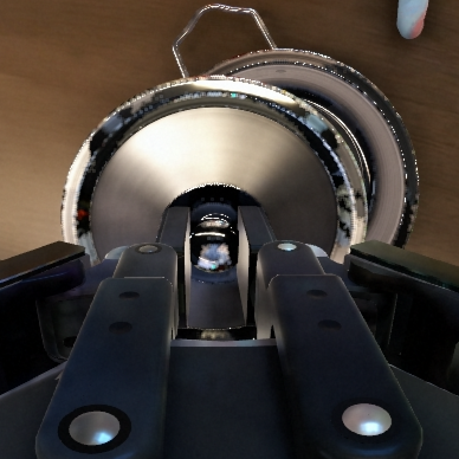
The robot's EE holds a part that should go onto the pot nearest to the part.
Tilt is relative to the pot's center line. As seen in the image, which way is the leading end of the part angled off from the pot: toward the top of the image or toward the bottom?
top

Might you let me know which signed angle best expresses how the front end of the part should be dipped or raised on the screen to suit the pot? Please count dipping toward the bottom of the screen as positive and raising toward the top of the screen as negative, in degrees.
+16°

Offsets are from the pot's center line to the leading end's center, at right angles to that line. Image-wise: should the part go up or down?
Up

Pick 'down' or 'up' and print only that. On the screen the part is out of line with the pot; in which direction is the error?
down

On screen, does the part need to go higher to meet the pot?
Yes

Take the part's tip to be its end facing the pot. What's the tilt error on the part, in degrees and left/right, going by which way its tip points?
7° left

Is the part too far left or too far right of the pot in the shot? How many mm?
Left, 21.8 mm

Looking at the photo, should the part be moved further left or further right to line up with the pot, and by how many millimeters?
Further right, 21.8 mm

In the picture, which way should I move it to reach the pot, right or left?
right
